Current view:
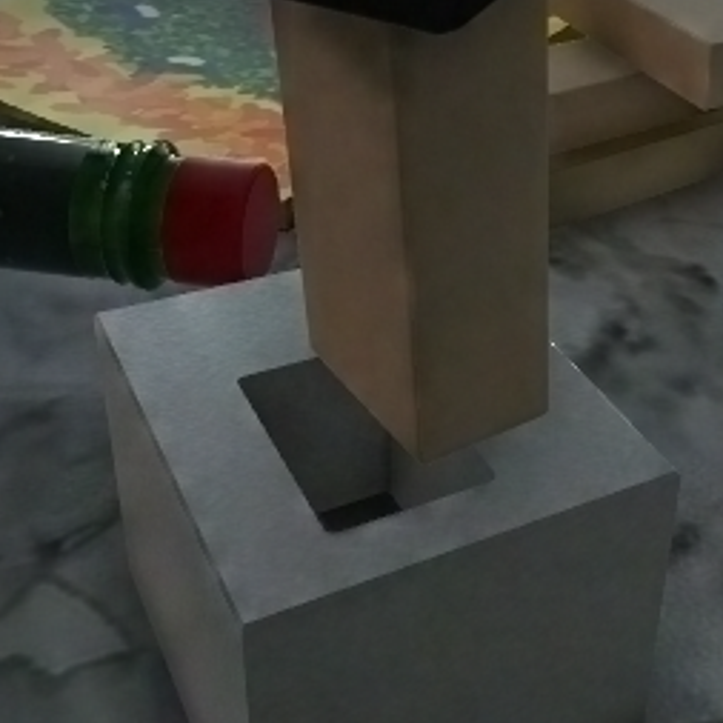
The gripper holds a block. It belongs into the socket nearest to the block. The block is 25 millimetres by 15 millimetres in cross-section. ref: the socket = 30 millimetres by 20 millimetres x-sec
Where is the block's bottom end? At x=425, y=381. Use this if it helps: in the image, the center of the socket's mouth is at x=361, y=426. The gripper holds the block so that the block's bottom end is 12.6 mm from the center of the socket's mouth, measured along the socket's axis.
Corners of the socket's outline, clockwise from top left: x=234, y=378, x=389, y=338, x=499, y=478, x=327, y=535
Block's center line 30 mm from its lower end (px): x=408, y=116
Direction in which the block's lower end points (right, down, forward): [-0.01, 0.87, 0.49]
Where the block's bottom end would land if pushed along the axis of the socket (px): x=423, y=474
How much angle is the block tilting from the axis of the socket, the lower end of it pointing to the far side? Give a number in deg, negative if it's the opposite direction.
-1
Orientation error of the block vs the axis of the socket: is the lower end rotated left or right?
Right
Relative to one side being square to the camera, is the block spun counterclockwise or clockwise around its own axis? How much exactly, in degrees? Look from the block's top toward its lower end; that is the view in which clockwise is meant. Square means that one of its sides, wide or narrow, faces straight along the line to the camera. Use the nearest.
Counterclockwise, 28°
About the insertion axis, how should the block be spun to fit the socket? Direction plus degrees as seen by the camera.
CW 5°
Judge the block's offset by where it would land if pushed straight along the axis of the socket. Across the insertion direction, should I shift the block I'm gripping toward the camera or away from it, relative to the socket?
I should shift it away from the camera.
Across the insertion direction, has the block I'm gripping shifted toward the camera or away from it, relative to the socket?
It has shifted toward the camera.
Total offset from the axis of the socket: 11.0 mm
